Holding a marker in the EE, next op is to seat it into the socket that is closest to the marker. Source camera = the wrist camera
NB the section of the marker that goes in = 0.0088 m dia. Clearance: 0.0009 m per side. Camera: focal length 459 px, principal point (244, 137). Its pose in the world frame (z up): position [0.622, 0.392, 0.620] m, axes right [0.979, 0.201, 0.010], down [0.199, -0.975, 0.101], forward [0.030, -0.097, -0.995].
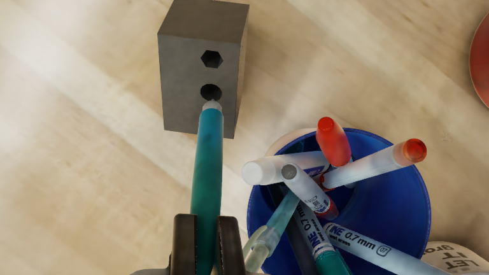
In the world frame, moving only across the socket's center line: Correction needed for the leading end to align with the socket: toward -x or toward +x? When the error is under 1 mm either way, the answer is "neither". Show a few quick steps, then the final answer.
Move to the right ≈ -1.6 mm, along [1.00, -0.07, -0.06]
Move away from the viewer ≈ 0.5 mm, along [-0.09, -0.78, -0.61]
x: -1.6 × 1.0 + 0.5 × -0.09 = -1.6 mm
Final answer: -x
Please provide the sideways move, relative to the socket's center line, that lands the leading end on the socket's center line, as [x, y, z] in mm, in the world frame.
[-1.7, -0.3, -0.2]
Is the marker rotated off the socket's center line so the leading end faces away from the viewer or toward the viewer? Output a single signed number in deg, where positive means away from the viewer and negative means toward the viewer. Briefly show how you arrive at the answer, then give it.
If it were straight, the marker would be seen about 40° from end-on
It's seen about 33° from end-on
Its tail end leans 40 - 33 = 7° toward the viewer, so its leading end points away from the viewer
Final answer: 7
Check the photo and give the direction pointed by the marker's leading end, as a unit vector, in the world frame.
[-0.12, 0.51, -0.85]
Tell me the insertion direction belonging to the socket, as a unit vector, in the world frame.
[0.00, 0.62, -0.79]
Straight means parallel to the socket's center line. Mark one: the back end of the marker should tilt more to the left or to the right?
left
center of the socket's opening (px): (211, 92)
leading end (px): (212, 99)
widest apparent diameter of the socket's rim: 22 px
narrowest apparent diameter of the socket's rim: 17 px
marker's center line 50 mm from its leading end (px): (208, 171)
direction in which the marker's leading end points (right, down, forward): [-0.02, -0.61, 0.79]
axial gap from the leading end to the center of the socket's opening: 5.2 mm
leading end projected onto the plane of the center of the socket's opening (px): (214, 92)
